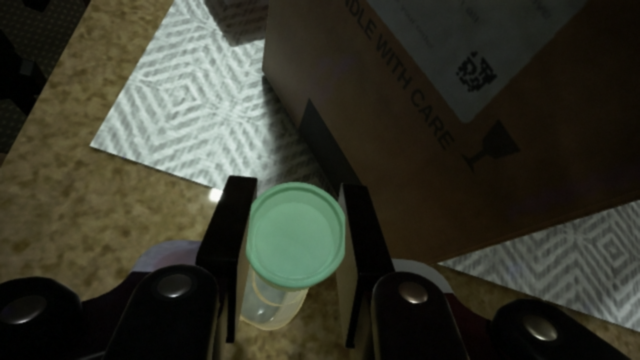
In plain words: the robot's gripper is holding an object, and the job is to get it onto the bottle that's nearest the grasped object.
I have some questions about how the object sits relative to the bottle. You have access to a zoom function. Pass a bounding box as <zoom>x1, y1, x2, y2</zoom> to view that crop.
<zoom>190, 170, 360, 340</zoom>
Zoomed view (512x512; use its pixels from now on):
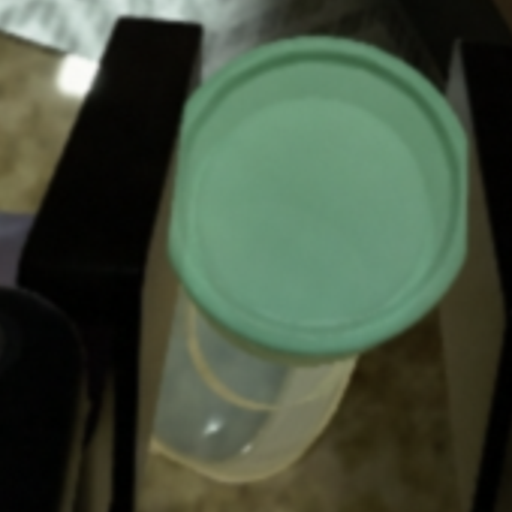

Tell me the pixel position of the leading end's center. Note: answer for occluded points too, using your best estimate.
(306, 231)

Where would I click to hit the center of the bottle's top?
(281, 315)

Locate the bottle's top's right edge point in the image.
(366, 317)

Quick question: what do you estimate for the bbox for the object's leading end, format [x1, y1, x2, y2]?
[175, 106, 434, 367]

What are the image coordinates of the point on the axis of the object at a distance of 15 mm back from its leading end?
(316, 200)

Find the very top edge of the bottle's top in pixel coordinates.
(284, 228)

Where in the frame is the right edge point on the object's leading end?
(434, 234)

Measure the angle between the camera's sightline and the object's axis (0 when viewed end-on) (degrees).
9.9

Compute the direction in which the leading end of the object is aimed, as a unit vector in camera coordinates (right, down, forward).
[-0.12, 0.34, 0.93]

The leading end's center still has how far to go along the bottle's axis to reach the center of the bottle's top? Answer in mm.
Hard to tell from nearly end-on: about 15 to 28 mm. A side view would help.

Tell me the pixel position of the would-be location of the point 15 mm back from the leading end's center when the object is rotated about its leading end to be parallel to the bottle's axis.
(336, 199)

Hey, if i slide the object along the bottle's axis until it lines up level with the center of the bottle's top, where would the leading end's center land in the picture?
(276, 264)

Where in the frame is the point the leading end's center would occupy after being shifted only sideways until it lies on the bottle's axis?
(313, 292)

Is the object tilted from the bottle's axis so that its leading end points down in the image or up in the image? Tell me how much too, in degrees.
0.6 degrees up

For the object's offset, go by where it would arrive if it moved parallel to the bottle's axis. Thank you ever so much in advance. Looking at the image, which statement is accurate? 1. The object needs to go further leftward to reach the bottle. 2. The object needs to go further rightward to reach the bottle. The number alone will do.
2

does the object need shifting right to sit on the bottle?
yes

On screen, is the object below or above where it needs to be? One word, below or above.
above

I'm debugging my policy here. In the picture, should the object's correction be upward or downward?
Downward
